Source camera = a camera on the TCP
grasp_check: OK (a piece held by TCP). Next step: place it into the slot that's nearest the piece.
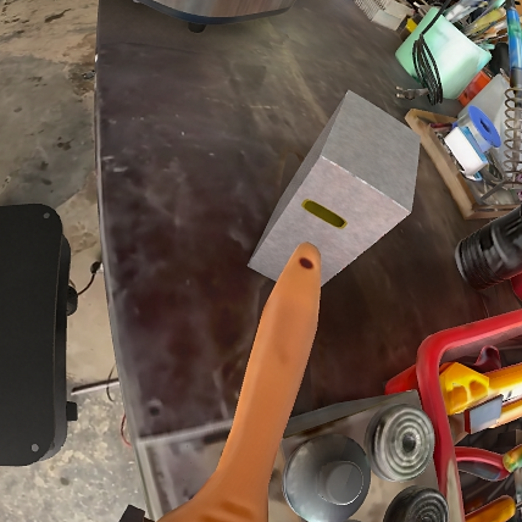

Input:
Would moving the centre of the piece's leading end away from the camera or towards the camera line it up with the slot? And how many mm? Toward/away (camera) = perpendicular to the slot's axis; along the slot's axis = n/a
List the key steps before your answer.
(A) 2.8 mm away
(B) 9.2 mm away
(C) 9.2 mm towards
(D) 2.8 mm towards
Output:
Leading end at (310, 246), slot at (324, 214)
Gap along the axis ≈ 18.9 mm
Pushed straight in, it lands at (321, 216)
Its miss has a component of 3.8 px away from the camera
Scale that way ≈ 1.36 px/mm
Offset = 3.8 / 1.36 = 2.8 mm
=> D

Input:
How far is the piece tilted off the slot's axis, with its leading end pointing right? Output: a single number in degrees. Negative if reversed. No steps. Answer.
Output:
-4

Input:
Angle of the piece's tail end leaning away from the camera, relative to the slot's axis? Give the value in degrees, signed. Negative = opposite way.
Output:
-16

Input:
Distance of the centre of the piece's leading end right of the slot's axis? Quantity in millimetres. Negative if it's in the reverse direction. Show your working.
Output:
Leading end at (310, 246), slot at (324, 214)
Gap along the axis ≈ 18.9 mm
Pushed straight in, it lands at (321, 216)
Its miss has a component of 2.0 px left
Scale that way ≈ 2.1 px/mm
Offset = 2.0 / 2.1 = 1.0 mm
=> -1.0

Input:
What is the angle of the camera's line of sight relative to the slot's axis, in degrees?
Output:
48

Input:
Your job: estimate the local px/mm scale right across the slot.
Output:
2.1
